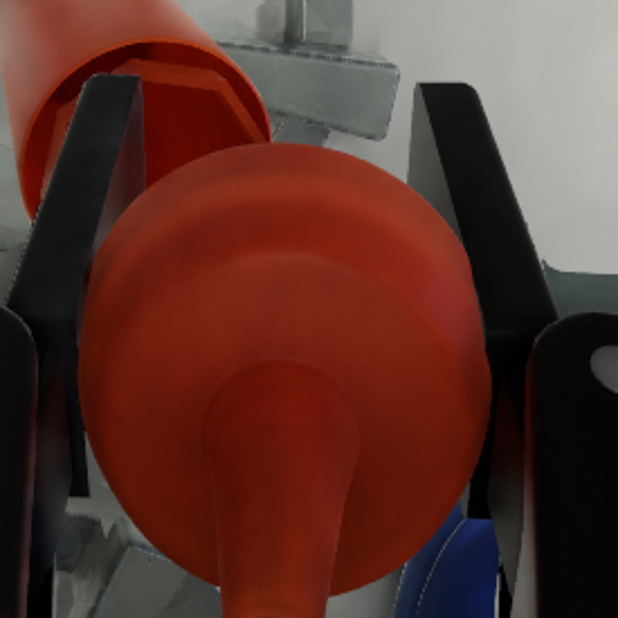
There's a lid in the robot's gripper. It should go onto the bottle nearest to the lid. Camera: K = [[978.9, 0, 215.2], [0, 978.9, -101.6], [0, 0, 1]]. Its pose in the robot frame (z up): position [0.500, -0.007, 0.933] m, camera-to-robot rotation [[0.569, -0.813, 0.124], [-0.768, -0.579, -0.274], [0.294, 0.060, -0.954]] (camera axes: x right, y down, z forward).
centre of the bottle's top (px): [163, 181]
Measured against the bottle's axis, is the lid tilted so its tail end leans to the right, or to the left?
left
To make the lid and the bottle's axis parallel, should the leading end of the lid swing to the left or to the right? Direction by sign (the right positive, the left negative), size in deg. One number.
-20
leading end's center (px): [281, 338]
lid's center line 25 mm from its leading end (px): [290, 544]
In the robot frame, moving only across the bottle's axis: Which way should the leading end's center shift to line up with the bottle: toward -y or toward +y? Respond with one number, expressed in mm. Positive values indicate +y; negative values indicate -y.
0.5
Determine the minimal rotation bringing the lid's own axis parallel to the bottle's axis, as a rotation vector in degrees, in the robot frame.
[16, 12, 0]
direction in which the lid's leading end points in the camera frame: [0.05, -0.06, 1.00]
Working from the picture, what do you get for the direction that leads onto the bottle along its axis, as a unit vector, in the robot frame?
[0.00, 0.00, -1.00]
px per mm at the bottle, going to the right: 7.7
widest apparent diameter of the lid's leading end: 409 px
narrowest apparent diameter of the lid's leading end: 390 px
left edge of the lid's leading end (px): [79, 334]
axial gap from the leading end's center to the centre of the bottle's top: 40.4 mm
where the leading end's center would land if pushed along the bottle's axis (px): [167, 182]
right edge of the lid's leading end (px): [487, 343]
